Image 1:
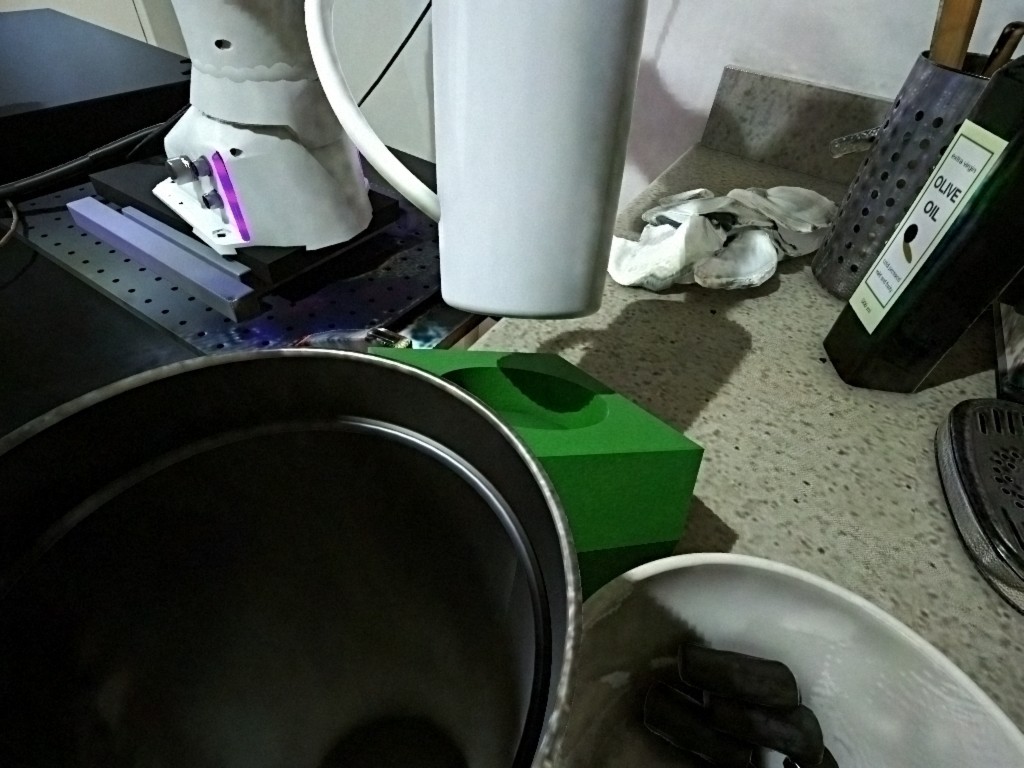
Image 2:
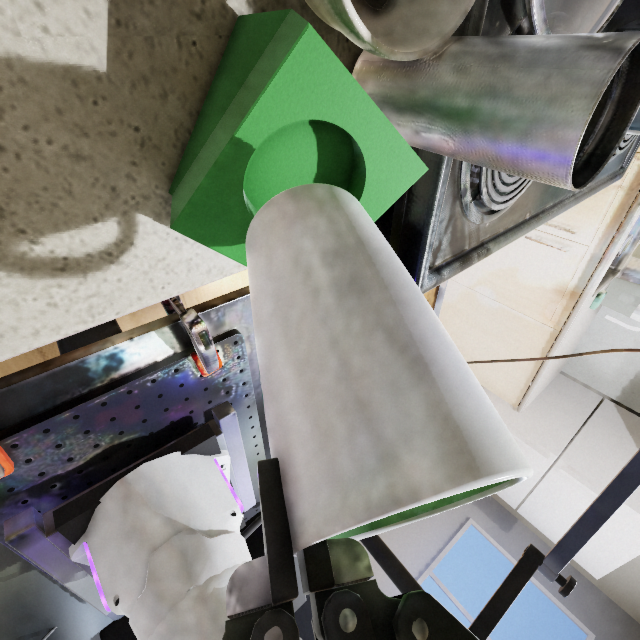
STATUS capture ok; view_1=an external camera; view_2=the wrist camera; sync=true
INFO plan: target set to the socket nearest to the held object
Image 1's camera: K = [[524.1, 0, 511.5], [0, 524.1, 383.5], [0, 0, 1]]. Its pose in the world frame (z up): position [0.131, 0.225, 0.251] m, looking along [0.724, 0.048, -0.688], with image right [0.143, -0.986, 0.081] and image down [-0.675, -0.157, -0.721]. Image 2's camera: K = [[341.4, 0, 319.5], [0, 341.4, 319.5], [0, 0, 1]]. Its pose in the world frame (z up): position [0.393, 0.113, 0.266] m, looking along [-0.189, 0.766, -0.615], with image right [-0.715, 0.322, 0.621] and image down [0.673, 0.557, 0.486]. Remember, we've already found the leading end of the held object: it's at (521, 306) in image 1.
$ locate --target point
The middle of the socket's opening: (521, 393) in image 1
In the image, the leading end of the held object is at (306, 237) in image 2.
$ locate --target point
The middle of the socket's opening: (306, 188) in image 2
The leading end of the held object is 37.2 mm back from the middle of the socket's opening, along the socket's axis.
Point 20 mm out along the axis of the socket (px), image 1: (528, 351)
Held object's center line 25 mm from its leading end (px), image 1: (524, 250)
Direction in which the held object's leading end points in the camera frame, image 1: [-0.06, 0.96, 0.29]
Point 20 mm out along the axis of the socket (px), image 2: (313, 204)
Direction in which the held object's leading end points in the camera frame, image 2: [-0.26, -0.78, 0.57]
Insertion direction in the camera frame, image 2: [-0.24, -0.73, 0.64]
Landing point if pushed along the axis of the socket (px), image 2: (293, 204)
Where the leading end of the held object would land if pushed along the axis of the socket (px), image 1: (510, 384)
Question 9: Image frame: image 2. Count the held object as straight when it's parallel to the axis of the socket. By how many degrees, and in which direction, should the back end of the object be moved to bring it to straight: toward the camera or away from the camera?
4°, toward the camera
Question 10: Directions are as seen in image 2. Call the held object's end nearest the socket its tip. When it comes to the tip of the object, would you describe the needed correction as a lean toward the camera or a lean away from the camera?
Away
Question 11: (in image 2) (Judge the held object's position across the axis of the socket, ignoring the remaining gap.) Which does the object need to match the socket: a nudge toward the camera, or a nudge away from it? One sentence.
It needs a nudge toward the camera.
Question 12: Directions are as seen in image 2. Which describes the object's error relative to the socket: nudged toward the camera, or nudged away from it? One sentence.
It's nudged away from the camera.
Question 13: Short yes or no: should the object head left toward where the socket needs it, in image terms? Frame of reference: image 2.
No
